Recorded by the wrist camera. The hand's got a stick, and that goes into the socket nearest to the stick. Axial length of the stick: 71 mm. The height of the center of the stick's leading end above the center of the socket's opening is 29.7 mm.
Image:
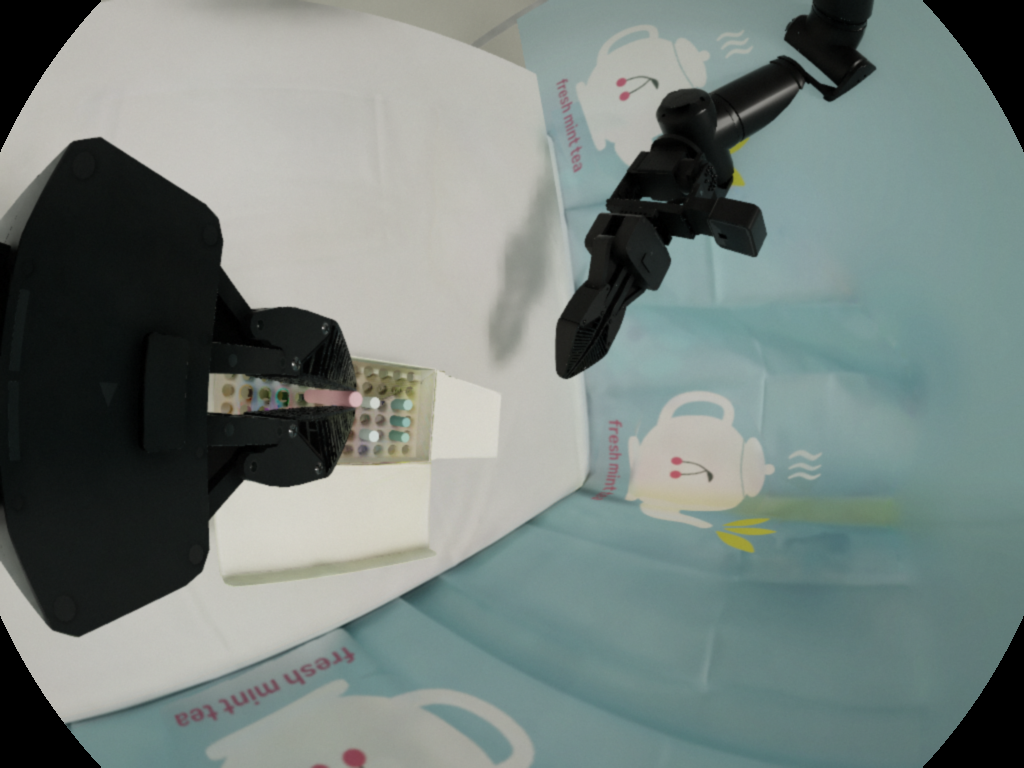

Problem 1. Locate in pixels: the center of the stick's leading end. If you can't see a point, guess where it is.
(309, 396)

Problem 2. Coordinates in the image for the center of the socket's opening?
(300, 397)

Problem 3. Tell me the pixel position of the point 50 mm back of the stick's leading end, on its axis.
(339, 398)

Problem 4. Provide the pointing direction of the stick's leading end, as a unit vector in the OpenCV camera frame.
[-0.76, 0.00, 0.65]

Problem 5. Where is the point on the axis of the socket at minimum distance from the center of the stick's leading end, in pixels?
(312, 399)

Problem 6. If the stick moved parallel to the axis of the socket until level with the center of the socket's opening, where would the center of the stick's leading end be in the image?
(297, 394)

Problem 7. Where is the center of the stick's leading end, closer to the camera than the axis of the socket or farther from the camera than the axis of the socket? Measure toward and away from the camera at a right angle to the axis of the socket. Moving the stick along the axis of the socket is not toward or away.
closer

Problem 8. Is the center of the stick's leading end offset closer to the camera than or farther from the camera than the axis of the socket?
closer

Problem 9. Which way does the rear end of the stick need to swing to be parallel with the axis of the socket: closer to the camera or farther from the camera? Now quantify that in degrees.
closer, 2°

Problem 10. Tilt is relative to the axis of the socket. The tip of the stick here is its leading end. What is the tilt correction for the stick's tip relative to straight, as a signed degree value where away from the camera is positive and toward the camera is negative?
+2°

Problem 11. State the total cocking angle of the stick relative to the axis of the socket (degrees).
2°
